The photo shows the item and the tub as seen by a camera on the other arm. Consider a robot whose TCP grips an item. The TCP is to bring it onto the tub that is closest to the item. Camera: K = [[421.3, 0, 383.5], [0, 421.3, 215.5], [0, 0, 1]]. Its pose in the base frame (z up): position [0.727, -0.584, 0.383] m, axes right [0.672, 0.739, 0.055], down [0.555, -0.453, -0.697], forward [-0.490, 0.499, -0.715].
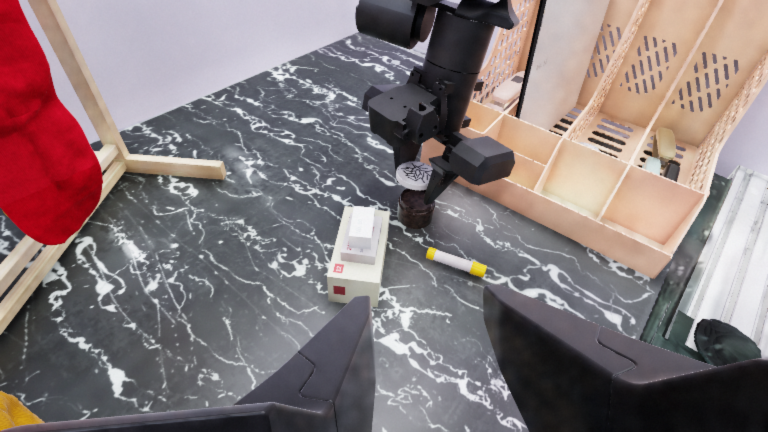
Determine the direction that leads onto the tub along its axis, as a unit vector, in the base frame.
[0.00, 0.00, -1.00]
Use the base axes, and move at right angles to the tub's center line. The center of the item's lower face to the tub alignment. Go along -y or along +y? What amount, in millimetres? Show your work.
Move right ≈ 5.0 mm, along [0.78, 0.63, 0.00]
Move to the far side ≈ -3.9 mm, along [-0.63, 0.78, 0.00]
y: 5.0 × 0.63 + -3.9 × 0.78 = 0.1 mm
So: 0.1 mm +y
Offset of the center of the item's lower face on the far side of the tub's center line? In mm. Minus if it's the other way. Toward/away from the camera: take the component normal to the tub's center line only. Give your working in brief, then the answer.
Lower end at [416, 178], tub at [417, 197]
Gap along the axis ≈ 27.3 mm
Pushed straight on, it lands at [413, 195]
Its miss has a component of 2.2 px to the far side
Scale that way ≈ 0.55 px/mm
Offset = 2.2 / 0.55 = 4.0 mm
So: 4.0
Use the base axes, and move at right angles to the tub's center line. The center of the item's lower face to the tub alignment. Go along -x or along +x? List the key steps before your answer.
Move right ≈ 5.0 mm, along [0.78, 0.63, 0.00]
Move to the far side ≈ -3.9 mm, along [-0.63, 0.78, 0.00]
x: 5.0 × 0.78 + -3.9 × -0.63 = 6.4 mm
So: +x
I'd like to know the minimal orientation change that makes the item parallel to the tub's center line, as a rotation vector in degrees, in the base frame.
[4, 3, 0]
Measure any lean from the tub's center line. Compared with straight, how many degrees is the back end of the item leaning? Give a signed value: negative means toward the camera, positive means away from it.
+5°
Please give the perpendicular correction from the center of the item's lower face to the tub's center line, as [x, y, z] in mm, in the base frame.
[6.4, 0.1, 0.0]
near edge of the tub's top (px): [415, 209]
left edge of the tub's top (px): [400, 195]
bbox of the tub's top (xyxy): [400, 186, 434, 209]
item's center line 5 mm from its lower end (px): [416, 174]
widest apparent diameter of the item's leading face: 41 px
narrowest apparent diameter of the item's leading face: 24 px
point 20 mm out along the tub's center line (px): [419, 185]
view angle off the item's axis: 55 deg
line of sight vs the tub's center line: 47 deg
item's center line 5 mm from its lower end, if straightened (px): [416, 175]
